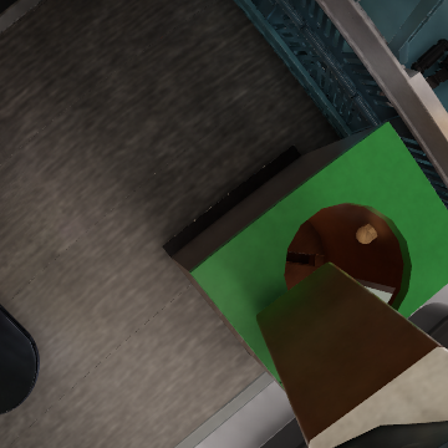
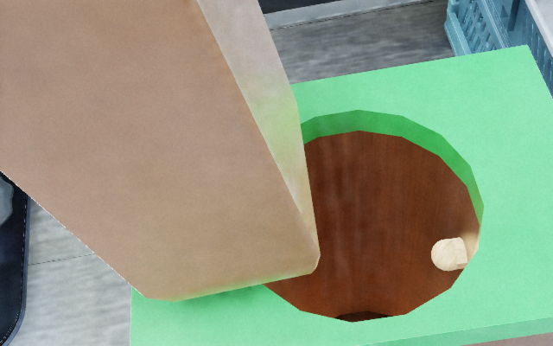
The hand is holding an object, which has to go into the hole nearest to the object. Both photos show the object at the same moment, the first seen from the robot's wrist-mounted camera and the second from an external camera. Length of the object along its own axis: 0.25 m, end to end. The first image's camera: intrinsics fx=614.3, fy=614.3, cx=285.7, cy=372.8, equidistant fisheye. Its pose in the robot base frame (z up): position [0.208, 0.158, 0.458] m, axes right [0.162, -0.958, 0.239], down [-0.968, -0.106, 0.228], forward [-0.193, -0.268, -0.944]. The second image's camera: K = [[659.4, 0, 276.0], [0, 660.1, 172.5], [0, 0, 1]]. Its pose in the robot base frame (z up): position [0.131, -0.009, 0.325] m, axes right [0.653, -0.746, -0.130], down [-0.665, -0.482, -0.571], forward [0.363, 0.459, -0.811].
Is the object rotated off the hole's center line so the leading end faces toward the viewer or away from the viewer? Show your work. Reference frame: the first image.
Leading end at [316, 321]
50 mm back along its center line: [340, 353]
If it were straight, that would be at [352, 340]
The difference has a component of 6.1 px toward the viewer
At about 2.36 px/mm, that's 6.1 / 2.36 = 2.6 mm
Its back end leans asin(2.6 / 50) = 3° that way, so its leading end points away from the viewer
Answer: Away
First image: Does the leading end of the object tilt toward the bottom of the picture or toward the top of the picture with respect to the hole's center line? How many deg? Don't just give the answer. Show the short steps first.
Leading end at [316, 321]
50 mm back along its center line: [340, 353]
If it were straight, that would be at [352, 340]
The difference has a component of 16.2 px toward the bottom of the picture
At about 2.53 px/mm, that's 16.2 / 2.53 = 6.4 mm
Its back end leans asin(6.4 / 50) = 7° that way, so its leading end points toward the top of the picture
Answer: 7 degrees up
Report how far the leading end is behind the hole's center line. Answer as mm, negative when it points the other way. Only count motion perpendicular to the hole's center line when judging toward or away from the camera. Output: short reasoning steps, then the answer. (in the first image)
The first image: leading end at [316, 321], hole at [350, 270]
The second image: leading end at [238, 216], hole at [355, 205]
Let g be the gap along the axis, d the offset away from the first image's camera, and s the offset downward in the first image
s ≈ 28.5 mm
In the first image it looks -10.8 mm out along the axis: 0.34 g + 0.93 d - 0.13 s = -10.8
In the second image it looks -1.2 mm out along the axis: 0.53 g - 0.65 d - 0.54 s = -1.2
Solving: g = 12.0 mm, d = -12.0 mm
Answer: -12.0
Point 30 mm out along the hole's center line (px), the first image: [372, 275]
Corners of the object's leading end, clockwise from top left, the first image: [259, 311], [323, 263], [370, 330], [309, 376]
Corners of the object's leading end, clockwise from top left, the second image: [169, 167], [298, 135], [319, 274], [171, 305]
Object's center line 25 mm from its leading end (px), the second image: [203, 163]
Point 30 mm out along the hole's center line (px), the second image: [350, 136]
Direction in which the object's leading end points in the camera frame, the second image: [0.26, 0.52, 0.81]
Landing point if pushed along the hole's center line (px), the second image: [246, 239]
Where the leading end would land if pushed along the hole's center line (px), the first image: [309, 317]
